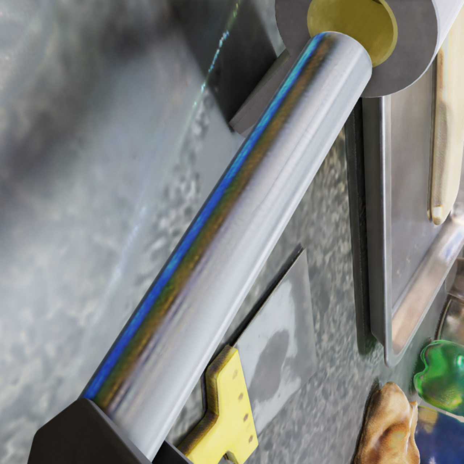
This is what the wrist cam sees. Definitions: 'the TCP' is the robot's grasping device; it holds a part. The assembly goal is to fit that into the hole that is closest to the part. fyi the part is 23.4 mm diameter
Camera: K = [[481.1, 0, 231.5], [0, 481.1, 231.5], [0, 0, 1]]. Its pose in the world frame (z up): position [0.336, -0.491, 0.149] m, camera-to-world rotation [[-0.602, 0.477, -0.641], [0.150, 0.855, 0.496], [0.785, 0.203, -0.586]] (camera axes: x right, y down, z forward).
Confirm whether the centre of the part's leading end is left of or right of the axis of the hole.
Right
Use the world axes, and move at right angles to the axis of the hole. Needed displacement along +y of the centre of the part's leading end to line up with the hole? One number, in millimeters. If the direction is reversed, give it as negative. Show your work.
Move right ≈ -2.5 mm, along [-0.25, 0.61, 0.75]
Move farther from the camera ≈ -3.8 mm, along [-0.28, 0.70, -0.66]
y: -2.5 × 0.61 + -3.8 × 0.7 = -4.2 mm
Final answer: -4.2
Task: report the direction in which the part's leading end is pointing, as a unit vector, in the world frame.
[-0.88, -0.47, 0.04]
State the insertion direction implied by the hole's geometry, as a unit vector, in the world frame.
[-0.93, -0.38, 0.00]
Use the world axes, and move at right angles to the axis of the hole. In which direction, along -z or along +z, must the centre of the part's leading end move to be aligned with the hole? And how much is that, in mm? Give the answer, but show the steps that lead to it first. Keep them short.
Move right ≈ -2.5 mm, along [-0.25, 0.61, 0.75]
Move farther from the camera ≈ -3.8 mm, along [-0.28, 0.70, -0.66]
z: -2.5 × 0.75 + -3.8 × -0.66 = 0.6 mm
Final answer: 0.6 mm +z
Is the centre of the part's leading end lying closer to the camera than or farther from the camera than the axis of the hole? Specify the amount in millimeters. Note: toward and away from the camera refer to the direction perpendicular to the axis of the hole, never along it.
3.8 mm farther
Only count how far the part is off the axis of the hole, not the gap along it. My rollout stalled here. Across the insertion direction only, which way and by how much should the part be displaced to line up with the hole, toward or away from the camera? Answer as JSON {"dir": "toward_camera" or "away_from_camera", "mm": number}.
{"dir": "toward_camera", "mm": 3.8}
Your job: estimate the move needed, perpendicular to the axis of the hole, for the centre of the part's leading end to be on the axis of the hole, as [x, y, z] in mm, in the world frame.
[1.7, -4.2, 0.6]
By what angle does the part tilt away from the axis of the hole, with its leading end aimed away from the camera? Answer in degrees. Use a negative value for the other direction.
-6
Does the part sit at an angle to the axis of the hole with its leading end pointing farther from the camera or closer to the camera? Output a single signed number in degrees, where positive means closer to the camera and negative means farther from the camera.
6
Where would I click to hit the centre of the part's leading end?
(338, 60)
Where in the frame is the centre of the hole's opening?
(350, 29)
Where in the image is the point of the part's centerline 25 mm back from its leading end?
(304, 117)
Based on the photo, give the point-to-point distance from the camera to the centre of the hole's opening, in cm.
17.5 cm
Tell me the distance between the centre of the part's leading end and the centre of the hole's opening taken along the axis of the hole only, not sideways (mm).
10.2
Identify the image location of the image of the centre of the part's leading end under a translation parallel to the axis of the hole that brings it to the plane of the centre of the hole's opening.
(351, 41)
